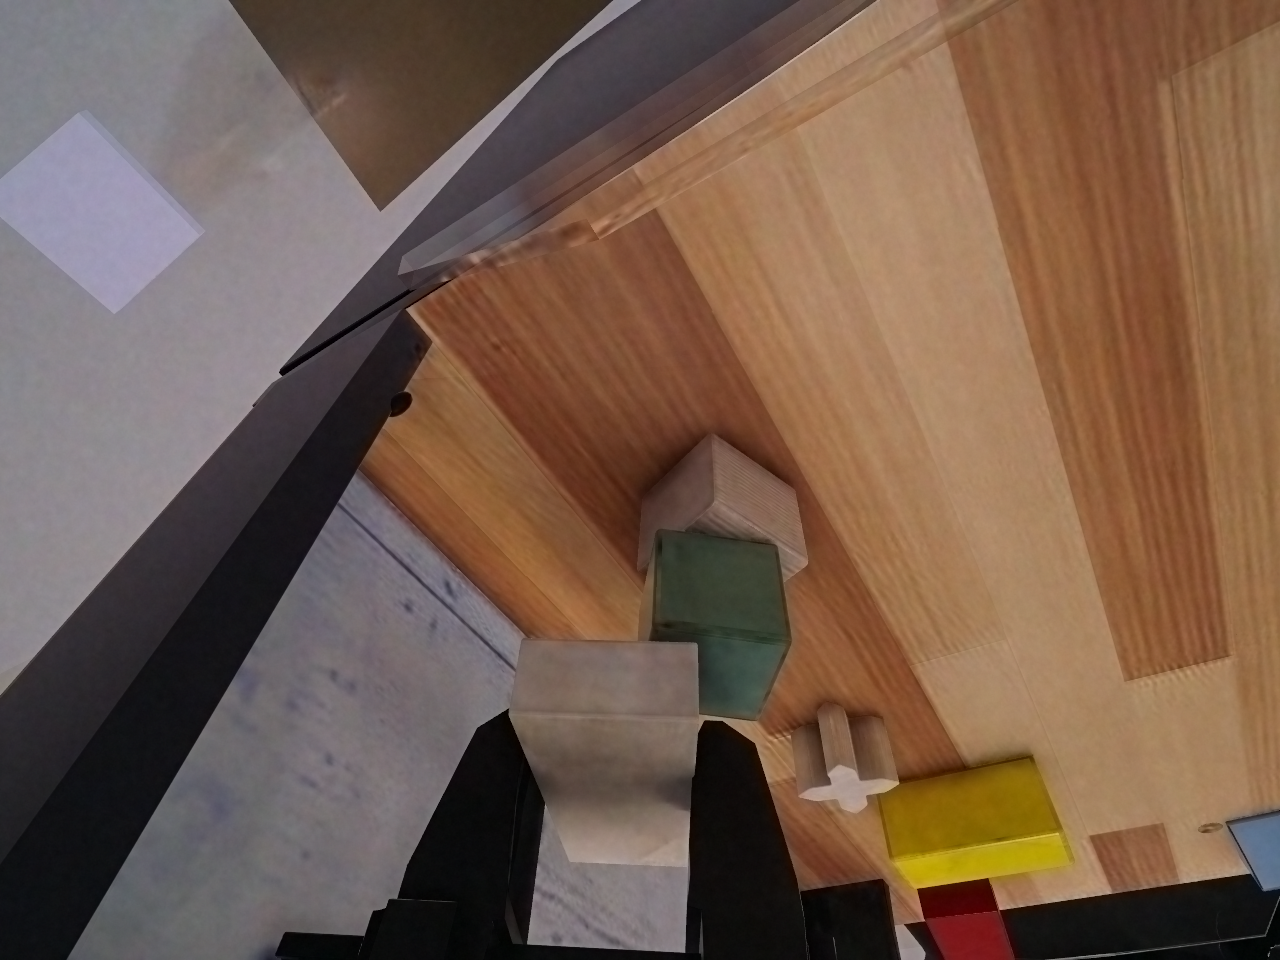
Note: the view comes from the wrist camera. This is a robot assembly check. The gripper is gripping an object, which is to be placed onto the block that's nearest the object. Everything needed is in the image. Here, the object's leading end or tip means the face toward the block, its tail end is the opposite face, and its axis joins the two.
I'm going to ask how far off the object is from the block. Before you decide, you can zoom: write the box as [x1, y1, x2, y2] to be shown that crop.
[420, 440, 940, 960]
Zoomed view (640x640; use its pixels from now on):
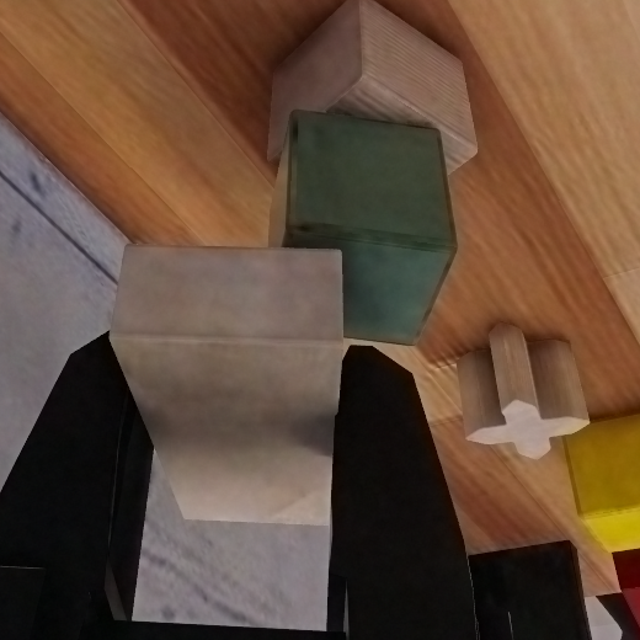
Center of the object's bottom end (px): (249, 370)
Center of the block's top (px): (355, 292)
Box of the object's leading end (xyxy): [124, 240, 342, 454]
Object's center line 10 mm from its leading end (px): (245, 430)
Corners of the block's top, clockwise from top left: (284, 225), (463, 248), (418, 351), (260, 331)
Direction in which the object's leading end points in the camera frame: [0.05, -0.75, 0.66]
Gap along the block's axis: 8.5 mm
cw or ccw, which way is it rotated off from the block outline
ccw
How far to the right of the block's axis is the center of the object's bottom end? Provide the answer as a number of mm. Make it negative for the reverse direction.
-18.1
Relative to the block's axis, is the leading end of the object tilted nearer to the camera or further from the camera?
Nearer
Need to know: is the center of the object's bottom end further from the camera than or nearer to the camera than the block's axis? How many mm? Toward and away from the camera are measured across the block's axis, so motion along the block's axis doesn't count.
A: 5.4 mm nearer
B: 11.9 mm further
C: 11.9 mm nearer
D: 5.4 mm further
B
